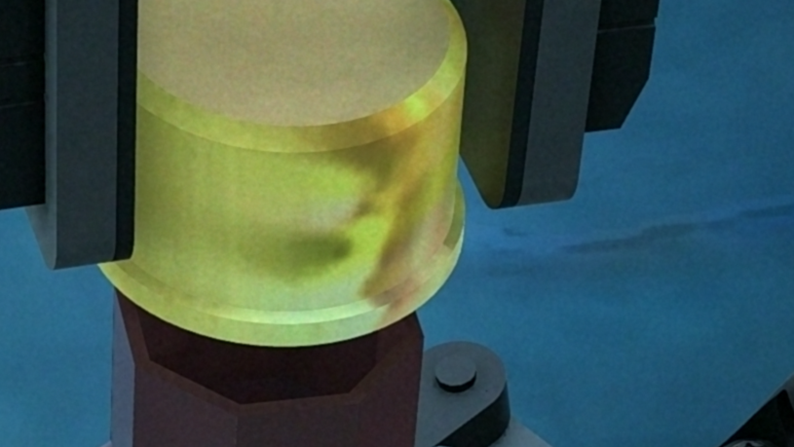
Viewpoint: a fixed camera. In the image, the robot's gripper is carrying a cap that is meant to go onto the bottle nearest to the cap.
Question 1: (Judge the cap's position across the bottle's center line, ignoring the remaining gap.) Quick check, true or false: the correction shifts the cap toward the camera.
True

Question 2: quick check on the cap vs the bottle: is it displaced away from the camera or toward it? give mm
away from the camera, 1.7 mm

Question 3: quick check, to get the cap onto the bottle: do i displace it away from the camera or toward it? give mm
toward the camera, 1.7 mm
